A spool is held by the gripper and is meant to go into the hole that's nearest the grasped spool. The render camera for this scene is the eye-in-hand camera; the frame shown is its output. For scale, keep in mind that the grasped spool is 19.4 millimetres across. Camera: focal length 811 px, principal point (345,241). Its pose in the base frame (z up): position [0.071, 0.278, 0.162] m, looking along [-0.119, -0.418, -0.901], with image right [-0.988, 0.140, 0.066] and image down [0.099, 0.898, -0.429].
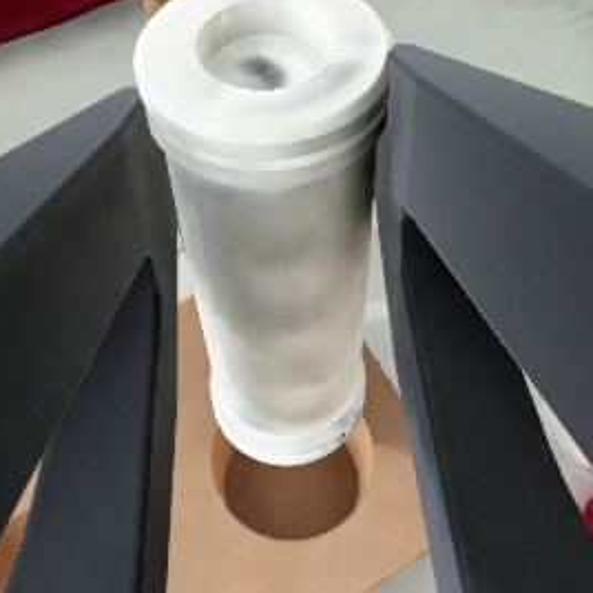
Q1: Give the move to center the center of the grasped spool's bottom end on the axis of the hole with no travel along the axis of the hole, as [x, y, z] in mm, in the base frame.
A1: [0.0, 5.1, 0.0]

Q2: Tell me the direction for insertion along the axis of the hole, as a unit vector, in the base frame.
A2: [0.00, 0.00, -1.00]

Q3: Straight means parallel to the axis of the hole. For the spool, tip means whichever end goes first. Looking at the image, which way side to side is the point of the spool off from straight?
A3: Right

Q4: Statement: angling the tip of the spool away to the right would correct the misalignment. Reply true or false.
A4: false

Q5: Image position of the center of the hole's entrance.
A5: (292,455)

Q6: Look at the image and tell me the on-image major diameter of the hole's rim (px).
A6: 166 px

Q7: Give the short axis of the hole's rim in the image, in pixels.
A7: 161 px

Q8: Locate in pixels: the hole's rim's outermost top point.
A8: (295,375)

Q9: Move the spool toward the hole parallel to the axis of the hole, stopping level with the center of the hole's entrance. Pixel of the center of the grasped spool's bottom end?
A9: (289,419)

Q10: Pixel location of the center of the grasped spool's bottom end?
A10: (289,395)

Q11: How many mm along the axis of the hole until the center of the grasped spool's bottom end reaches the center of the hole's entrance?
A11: Can't tell exactly when looking along the axis: roughly 11 to 24 mm. A look from the side would settle it.

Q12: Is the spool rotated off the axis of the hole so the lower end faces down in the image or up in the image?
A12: Down

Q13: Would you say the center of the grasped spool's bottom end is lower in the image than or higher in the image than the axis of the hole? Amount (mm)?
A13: Higher, 5.1 mm

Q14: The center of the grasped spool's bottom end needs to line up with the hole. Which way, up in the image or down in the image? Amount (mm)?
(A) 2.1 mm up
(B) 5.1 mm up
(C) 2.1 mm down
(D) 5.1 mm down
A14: D

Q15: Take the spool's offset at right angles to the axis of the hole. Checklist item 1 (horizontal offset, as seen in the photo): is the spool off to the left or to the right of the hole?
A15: Left

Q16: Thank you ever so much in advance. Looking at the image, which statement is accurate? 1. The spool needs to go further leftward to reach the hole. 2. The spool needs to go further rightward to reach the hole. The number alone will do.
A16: 2

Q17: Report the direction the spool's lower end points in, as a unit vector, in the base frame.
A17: [-0.01, 0.21, -0.98]

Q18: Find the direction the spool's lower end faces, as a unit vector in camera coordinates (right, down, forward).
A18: [-0.02, 0.61, 0.79]

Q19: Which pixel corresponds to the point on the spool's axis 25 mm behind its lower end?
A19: (281,286)

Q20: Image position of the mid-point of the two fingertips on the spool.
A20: (270,135)

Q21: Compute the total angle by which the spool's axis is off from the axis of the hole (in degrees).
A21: 12°
